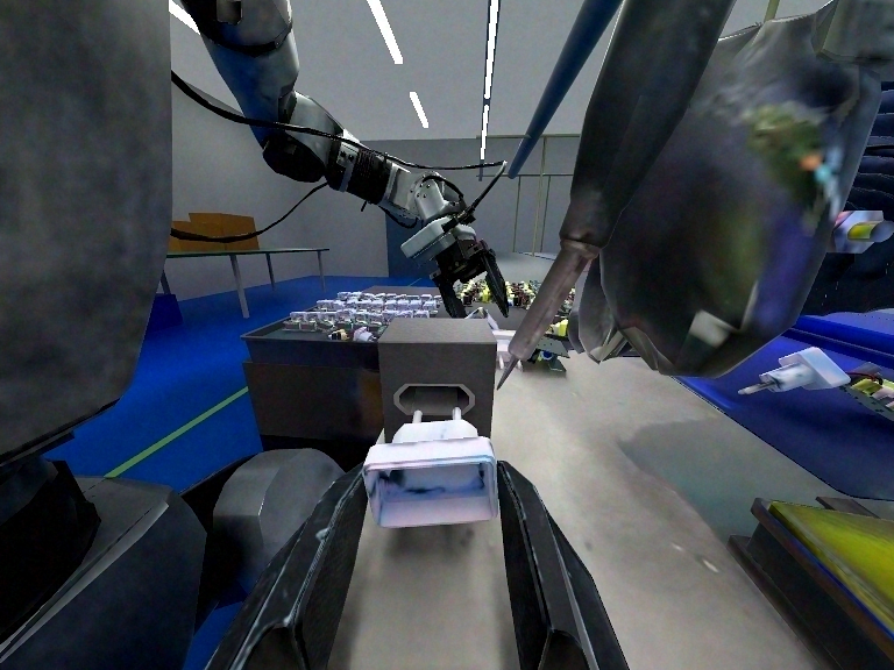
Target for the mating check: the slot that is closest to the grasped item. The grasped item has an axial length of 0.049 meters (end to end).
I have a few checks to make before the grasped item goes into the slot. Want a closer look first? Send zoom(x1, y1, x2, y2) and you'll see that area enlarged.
zoom(390, 360, 560, 530)
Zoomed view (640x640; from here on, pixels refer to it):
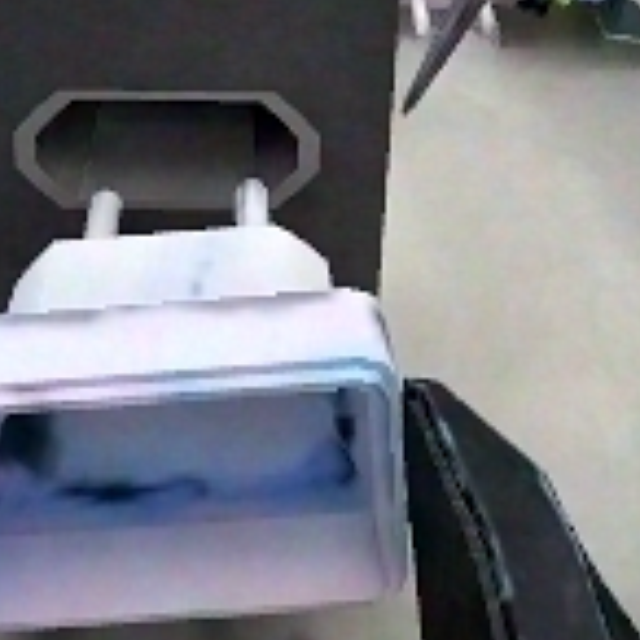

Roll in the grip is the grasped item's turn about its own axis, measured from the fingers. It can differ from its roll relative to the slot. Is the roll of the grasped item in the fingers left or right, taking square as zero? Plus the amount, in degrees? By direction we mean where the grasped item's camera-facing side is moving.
8 deg left

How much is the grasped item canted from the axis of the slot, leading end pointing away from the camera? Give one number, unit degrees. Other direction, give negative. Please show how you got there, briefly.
If it were straight, the grasped item would be seen about 34° from end-on
It's seen about 34° from end-on
Its tail end leans 34 - 34 = 0°
=> 0

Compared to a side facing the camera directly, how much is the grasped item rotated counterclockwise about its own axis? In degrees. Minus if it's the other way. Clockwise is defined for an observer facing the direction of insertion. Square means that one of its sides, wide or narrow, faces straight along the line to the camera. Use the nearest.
9

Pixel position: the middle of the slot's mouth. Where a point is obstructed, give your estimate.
(167, 151)

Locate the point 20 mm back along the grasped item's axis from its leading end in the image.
(172, 292)

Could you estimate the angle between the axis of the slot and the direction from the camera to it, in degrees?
32

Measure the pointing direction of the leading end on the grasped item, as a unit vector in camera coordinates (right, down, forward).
[0.00, -0.32, 0.95]

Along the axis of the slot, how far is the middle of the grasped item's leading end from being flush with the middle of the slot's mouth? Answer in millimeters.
9.4 mm

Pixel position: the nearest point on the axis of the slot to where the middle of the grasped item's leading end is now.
(163, 190)

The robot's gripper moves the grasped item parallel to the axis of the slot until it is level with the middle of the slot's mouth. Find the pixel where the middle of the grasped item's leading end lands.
(181, 152)

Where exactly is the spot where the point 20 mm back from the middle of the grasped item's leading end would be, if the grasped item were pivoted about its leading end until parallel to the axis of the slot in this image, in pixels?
(171, 292)
